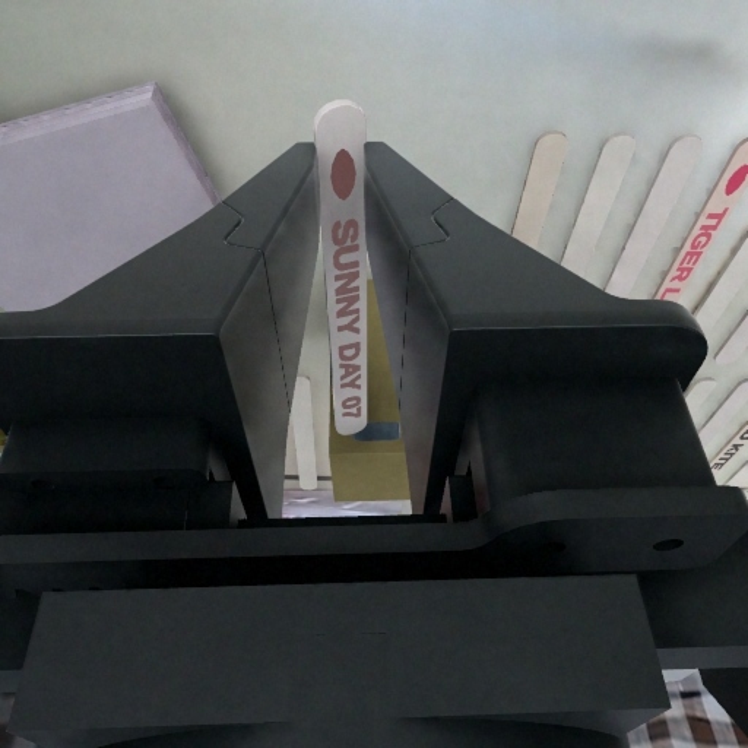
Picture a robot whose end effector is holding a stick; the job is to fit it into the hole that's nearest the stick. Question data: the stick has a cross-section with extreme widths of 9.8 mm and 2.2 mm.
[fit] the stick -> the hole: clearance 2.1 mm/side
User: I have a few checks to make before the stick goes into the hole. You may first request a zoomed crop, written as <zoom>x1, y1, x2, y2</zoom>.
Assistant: <zoom>240, 300, 430, 490</zoom>
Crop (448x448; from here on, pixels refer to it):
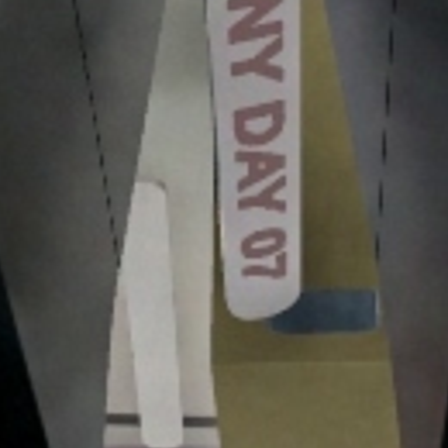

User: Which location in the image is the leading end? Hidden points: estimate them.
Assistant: (263, 311)

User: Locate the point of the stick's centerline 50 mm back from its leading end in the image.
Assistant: (254, 69)

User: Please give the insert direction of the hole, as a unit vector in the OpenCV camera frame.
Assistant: [0.00, 0.58, 0.81]

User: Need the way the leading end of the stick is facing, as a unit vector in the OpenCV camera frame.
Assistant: [-0.01, 0.59, 0.81]

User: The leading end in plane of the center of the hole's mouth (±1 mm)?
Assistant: Yes

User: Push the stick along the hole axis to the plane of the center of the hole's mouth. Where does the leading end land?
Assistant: (263, 313)

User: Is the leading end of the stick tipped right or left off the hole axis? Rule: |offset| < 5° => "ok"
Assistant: ok

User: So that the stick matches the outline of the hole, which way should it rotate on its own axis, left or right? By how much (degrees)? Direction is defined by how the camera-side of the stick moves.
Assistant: Left, 15°

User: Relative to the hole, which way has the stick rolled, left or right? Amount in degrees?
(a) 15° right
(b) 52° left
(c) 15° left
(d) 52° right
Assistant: a

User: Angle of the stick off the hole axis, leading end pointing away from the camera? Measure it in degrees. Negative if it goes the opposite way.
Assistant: -1

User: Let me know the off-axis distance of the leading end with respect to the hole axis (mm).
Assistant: 7.9 mm
